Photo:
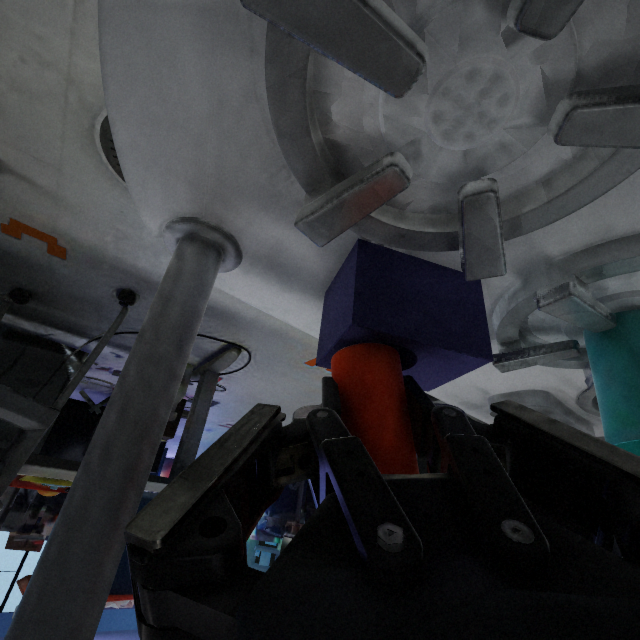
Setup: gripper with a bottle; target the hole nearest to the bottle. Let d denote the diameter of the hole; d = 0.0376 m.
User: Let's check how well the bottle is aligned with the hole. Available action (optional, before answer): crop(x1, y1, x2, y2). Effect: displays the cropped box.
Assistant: crop(300, 300, 520, 520)
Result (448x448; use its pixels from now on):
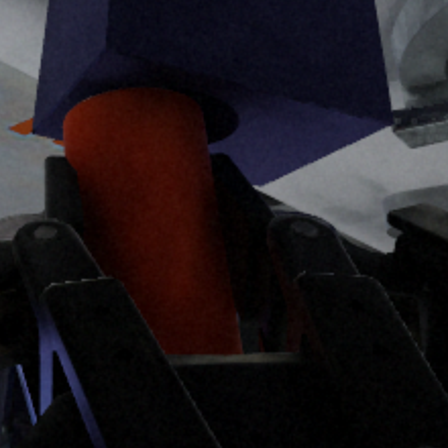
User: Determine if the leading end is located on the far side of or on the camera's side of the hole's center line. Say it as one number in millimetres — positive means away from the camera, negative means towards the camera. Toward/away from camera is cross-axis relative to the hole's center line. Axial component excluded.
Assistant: -6.4
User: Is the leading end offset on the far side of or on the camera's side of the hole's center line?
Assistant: Camera's side
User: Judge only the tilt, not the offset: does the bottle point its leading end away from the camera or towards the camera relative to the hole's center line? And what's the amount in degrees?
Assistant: Away, 1°
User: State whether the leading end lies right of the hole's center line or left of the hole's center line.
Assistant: Left
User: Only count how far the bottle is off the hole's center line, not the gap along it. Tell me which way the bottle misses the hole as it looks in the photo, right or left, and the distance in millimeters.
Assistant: Left, 8.2 millimeters
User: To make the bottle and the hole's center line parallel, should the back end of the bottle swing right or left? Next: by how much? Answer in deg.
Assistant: Left, 8°
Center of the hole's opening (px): [164, 120]
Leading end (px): [131, 117]
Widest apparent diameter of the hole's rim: 148 px
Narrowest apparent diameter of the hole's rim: 61 px
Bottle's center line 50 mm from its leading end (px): [154, 331]
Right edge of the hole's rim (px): [239, 124]
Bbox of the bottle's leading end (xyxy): [63, 84, 201, 145]
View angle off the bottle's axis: 65°
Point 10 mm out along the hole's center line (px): [163, 157]
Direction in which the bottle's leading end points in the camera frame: [-0.03, -0.85, 0.53]
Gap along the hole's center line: 2.5 mm
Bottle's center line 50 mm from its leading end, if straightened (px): [120, 330]
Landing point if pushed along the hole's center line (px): [132, 108]
